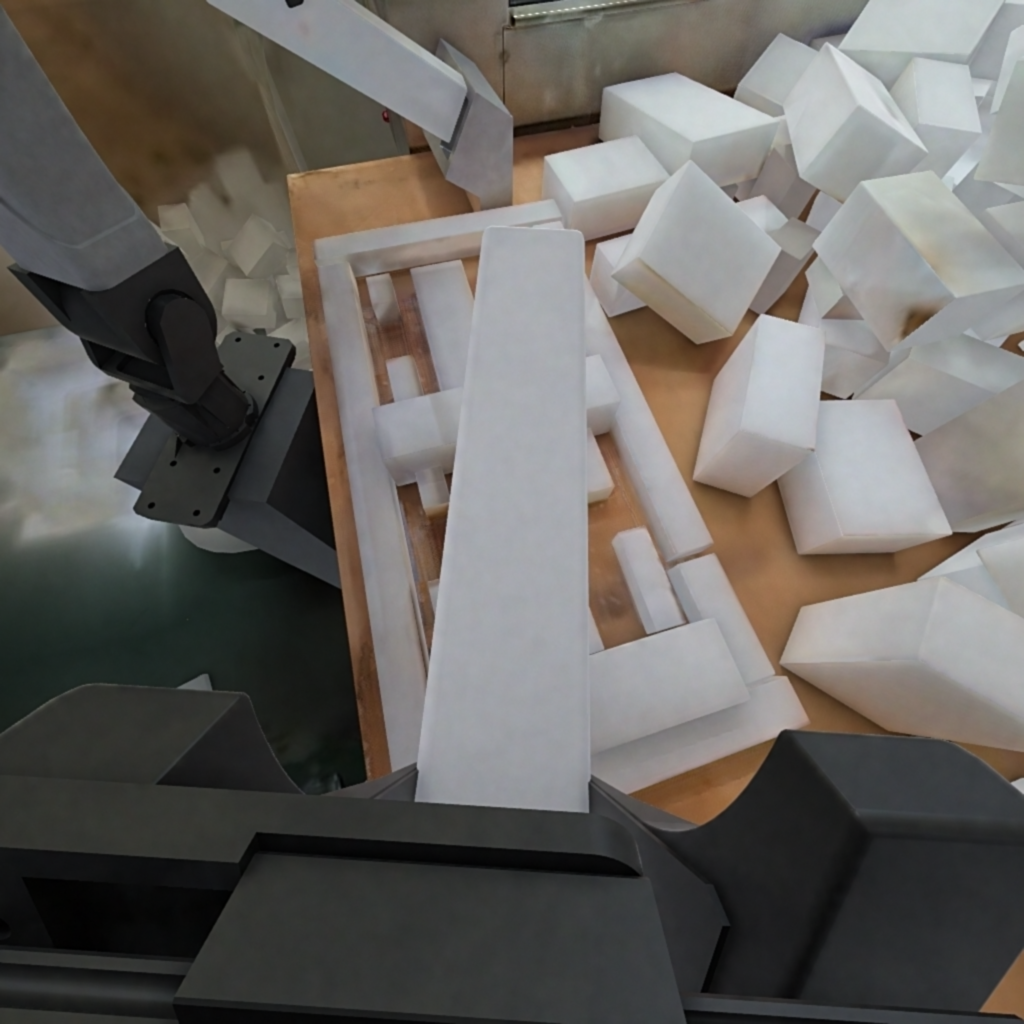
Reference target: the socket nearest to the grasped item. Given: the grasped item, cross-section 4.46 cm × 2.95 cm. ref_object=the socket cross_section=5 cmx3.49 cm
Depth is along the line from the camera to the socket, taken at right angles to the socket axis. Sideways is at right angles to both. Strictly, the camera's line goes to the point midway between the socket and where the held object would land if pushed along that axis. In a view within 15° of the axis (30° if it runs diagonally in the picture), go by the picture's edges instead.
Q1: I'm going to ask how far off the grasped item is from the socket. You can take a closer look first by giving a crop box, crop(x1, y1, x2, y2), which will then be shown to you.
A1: crop(210, 0, 500, 290)
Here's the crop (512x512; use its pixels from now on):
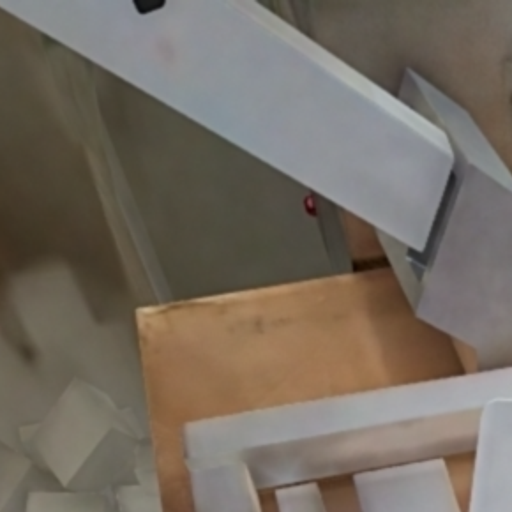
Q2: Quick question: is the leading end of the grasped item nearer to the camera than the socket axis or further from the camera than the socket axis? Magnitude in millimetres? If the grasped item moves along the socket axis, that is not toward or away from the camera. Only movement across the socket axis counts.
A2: Hard to tell from this view: probably between 8.0 mm nearer and 3.0 mm further. I'd look again from closer, or from another side.
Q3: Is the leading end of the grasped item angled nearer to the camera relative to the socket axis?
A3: Yes
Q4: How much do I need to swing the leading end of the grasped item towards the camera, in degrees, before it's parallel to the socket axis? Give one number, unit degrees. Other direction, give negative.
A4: -5
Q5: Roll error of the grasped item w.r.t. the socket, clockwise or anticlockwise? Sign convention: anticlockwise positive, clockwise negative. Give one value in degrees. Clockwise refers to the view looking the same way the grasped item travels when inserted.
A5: -5
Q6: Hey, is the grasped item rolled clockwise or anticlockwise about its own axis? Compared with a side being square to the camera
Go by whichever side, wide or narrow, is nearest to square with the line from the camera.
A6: Clockwise
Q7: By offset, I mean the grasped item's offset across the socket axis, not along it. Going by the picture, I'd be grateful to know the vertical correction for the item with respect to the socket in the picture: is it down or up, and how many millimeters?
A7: Down, 10.2 mm
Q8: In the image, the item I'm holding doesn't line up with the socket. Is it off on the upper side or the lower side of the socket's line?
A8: upper
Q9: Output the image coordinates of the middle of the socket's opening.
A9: (429, 220)
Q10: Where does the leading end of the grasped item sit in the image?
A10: (434, 195)
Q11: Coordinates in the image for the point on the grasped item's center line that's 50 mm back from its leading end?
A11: (344, 138)
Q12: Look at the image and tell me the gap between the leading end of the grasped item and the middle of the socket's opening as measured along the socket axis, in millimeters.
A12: 1.7 mm
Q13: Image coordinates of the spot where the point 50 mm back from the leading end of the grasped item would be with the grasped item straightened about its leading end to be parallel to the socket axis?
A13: (346, 138)
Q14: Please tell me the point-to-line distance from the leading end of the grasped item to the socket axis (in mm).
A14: 10.4 mm
